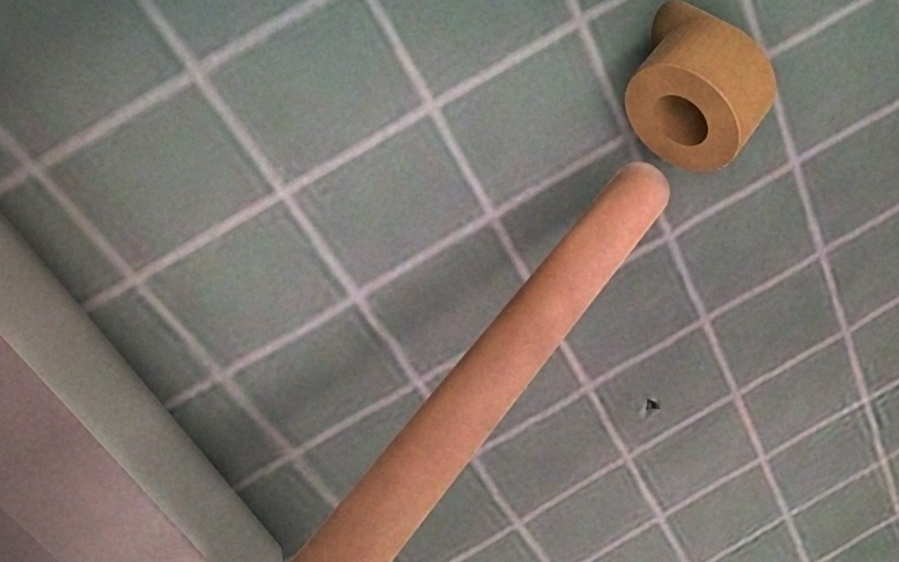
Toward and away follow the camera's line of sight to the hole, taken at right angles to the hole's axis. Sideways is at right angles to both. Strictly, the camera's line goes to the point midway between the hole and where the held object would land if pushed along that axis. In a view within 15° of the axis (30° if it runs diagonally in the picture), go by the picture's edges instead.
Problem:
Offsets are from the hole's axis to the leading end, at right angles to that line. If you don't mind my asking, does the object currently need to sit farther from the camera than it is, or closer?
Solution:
closer
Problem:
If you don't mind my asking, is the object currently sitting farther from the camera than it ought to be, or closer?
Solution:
farther
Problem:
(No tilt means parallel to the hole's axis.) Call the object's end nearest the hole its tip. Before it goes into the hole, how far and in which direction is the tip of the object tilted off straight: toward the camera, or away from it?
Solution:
5° away from the camera
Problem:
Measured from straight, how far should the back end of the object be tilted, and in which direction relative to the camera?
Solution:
5°, away from the camera
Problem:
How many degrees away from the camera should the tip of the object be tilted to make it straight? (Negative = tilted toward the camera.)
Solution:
-5°
